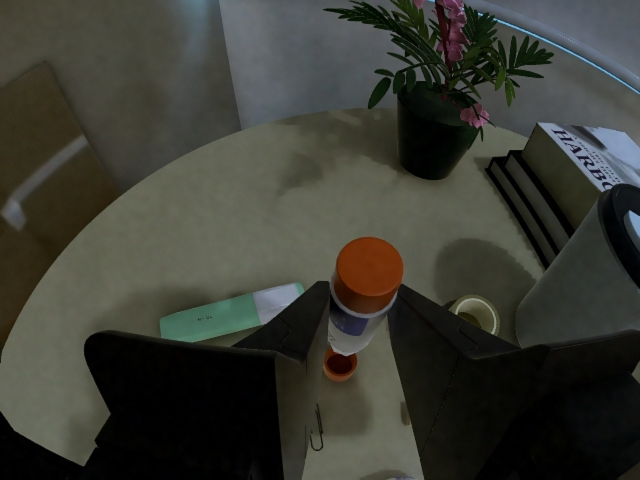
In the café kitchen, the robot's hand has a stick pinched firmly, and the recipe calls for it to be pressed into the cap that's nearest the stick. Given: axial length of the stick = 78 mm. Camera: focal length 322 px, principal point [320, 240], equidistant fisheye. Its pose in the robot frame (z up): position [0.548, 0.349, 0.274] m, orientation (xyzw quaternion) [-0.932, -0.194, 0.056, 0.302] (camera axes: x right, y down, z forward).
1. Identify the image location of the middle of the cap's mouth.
[340, 360]
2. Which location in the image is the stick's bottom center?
[346, 339]
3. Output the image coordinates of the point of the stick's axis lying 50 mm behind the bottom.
[358, 302]
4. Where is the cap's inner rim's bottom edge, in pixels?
[340, 374]
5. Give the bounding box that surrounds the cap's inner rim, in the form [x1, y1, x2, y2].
[326, 347, 354, 374]
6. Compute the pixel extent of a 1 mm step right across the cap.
1.6
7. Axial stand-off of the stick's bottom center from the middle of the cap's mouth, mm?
Can't tell exactly from nearly end-on: roughly 47 to 69 mm. A look from the side would help.
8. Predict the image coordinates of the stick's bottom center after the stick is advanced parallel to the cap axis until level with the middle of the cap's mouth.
[338, 365]
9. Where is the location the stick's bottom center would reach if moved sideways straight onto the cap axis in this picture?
[348, 332]
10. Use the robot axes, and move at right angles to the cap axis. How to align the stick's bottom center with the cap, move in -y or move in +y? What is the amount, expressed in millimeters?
+y, 4 mm
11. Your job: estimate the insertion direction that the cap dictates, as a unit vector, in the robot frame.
[0.00, 0.00, -1.00]
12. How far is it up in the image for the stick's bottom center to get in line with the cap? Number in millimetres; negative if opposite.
3
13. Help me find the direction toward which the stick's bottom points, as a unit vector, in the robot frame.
[-0.02, 0.06, -1.00]
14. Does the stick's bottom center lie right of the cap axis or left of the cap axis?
Left
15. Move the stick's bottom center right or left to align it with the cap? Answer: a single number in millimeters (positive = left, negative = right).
-1
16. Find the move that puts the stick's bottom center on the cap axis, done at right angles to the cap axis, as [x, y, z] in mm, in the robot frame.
[-0.1, 3.5, 0.0]
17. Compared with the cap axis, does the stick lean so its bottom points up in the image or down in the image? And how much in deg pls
Up, 4°
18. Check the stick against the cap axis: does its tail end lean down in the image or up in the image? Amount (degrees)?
Down, 4°
